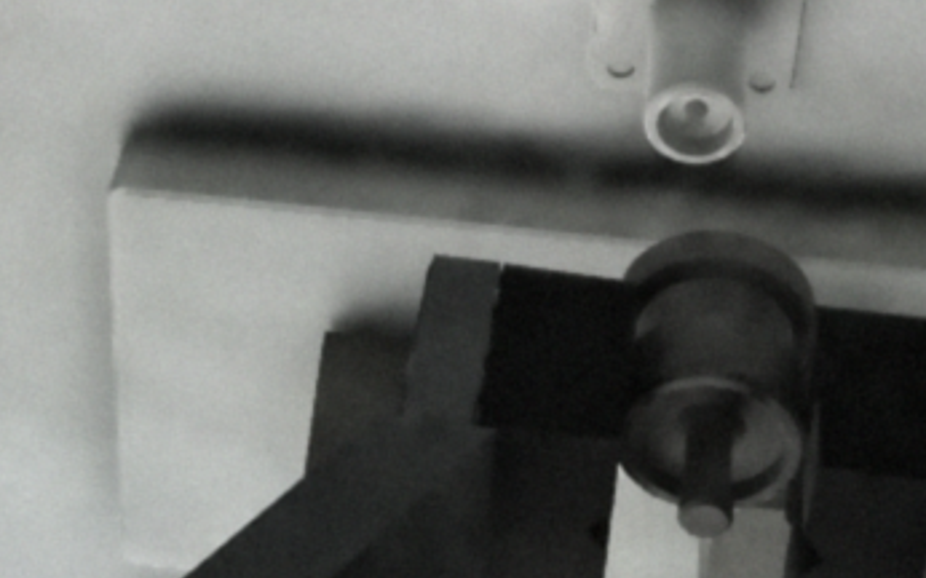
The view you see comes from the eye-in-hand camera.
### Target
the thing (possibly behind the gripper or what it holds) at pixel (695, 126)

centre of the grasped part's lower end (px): (716, 302)
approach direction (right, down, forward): [0.07, -0.55, 0.83]
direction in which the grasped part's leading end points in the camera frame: [0.09, -0.54, 0.84]
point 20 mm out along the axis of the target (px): (689, 294)
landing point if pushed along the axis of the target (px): (719, 152)

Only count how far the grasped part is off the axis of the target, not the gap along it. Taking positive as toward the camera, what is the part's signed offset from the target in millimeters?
-2.7 mm

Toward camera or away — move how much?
2.7 mm toward the camera.
